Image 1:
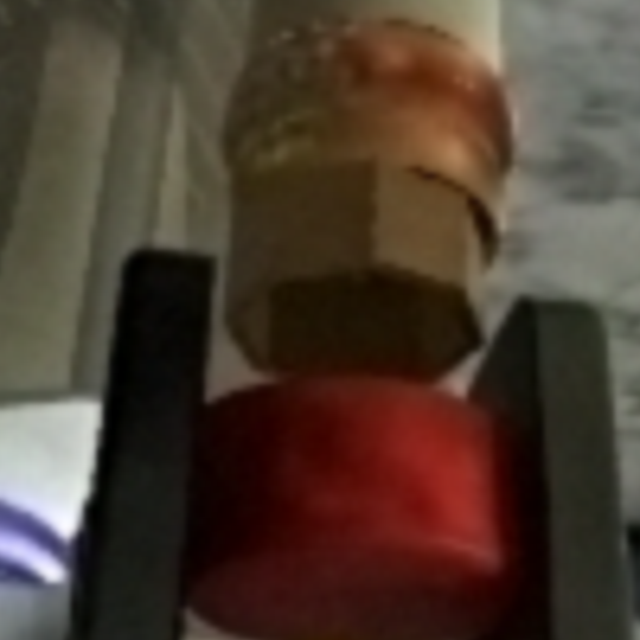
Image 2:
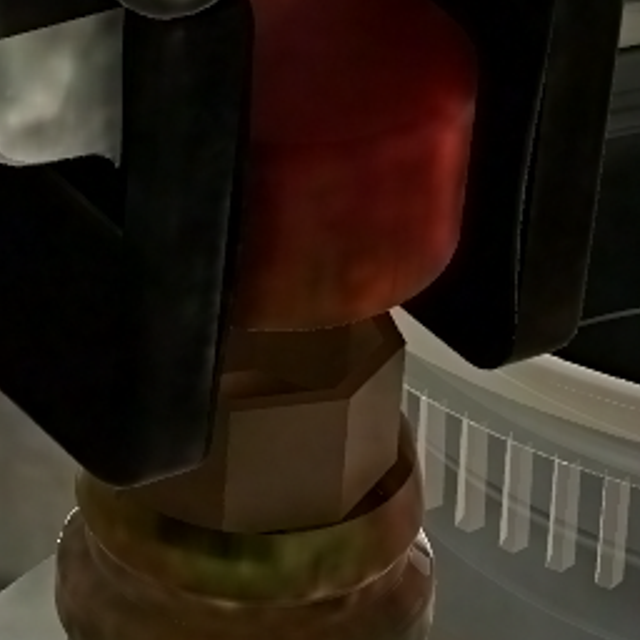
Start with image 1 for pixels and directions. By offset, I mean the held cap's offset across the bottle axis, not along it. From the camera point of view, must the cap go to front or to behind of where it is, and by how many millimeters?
To front, 3 mm
